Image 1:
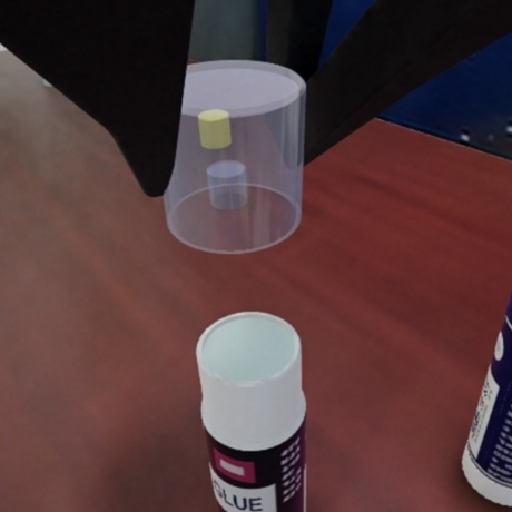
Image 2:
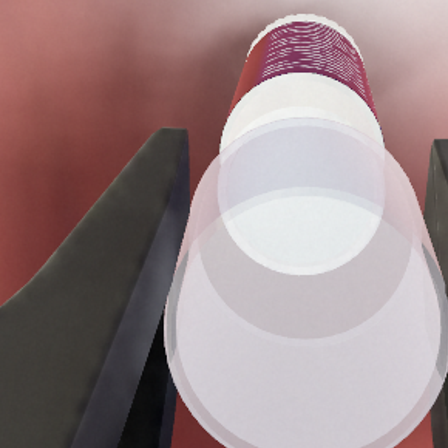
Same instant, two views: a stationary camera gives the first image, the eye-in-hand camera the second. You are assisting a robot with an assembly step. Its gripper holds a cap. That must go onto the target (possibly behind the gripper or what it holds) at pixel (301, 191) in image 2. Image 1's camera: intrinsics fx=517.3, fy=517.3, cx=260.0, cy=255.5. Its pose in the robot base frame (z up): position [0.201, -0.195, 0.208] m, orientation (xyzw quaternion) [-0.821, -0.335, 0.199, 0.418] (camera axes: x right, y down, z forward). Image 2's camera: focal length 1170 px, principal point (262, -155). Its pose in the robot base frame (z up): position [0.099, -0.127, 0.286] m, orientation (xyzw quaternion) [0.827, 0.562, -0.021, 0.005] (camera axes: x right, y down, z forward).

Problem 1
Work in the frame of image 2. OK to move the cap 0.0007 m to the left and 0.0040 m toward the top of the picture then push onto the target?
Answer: No. That move goes the wrong way. Tilt the cap's rear end 2 degrees toward the top of the picture, pivoting on its leading end. Shift the cap 0.0007 m to the left and 0.0040 m toward the bottom of the picture. Then guide it straight on.

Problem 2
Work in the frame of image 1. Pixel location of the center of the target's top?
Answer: (248, 345)

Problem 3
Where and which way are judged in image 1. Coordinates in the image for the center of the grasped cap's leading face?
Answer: (234, 214)

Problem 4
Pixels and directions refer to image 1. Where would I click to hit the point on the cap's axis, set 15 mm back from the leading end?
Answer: (230, 139)

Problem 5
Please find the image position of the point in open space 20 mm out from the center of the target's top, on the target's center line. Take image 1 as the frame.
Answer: (242, 270)

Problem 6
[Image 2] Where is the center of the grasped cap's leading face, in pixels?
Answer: (304, 232)

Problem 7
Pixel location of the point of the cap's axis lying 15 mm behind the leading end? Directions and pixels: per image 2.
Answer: (306, 288)

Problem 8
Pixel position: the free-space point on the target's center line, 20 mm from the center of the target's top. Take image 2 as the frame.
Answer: (299, 240)

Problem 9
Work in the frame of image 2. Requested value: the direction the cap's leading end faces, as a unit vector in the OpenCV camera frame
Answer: [0.02, -0.02, 1.00]

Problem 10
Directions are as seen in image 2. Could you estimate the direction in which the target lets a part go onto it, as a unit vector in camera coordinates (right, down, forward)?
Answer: [0.04, 0.02, 1.00]

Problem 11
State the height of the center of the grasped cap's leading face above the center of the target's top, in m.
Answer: 0.0300

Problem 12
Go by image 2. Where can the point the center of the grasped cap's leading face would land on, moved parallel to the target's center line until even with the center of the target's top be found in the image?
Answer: (305, 161)

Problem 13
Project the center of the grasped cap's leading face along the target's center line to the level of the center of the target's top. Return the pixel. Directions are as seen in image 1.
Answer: (244, 332)

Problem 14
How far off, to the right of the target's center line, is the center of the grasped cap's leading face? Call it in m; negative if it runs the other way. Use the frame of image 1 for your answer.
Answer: -0.0006

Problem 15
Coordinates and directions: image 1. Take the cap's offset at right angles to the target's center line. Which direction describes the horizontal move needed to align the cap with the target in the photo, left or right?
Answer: Right
